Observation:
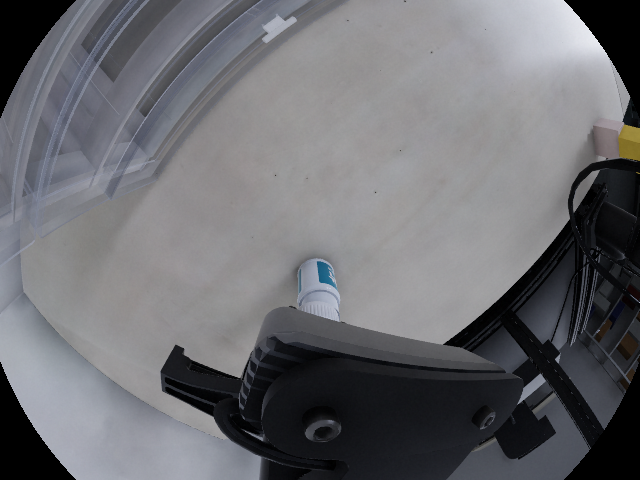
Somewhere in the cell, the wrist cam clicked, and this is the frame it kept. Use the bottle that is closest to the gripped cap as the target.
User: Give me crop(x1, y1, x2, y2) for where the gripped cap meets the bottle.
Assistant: crop(260, 250, 360, 350)
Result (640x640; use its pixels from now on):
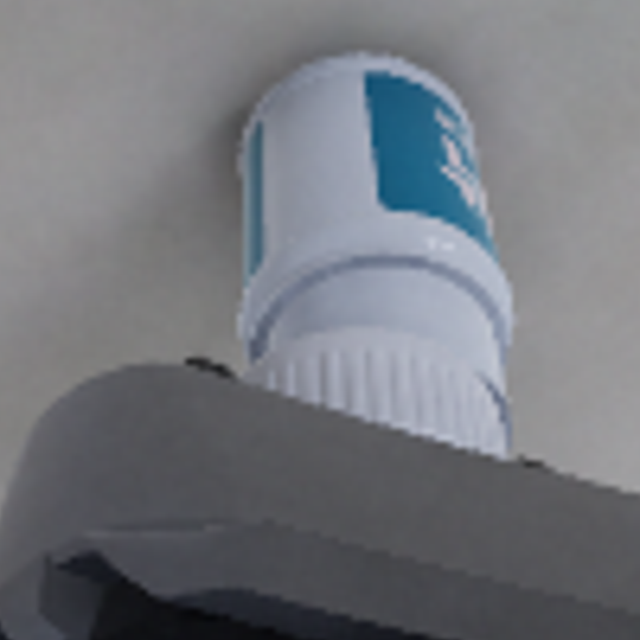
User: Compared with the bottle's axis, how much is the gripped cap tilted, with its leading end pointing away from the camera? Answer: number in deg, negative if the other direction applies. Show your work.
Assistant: If it were straight, the gripped cap would be seen about 44° from end-on
It's seen about 41° from end-on
Its rear end leans 44 - 41 = 3° toward the camera, so its leading end points away from the camera
Answer: 3
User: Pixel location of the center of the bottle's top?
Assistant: (390, 440)
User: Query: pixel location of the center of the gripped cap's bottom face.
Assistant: (356, 439)
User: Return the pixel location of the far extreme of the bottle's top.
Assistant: (398, 523)
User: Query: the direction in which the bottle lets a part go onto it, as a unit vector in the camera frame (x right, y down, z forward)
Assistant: [-0.08, -0.42, 0.91]
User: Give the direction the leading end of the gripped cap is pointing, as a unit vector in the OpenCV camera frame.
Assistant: [-0.07, -0.37, 0.93]
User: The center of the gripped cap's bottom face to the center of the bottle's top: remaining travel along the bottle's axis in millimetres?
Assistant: 1.4 mm
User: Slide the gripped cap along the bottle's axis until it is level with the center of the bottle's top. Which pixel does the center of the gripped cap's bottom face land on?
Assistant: (355, 431)
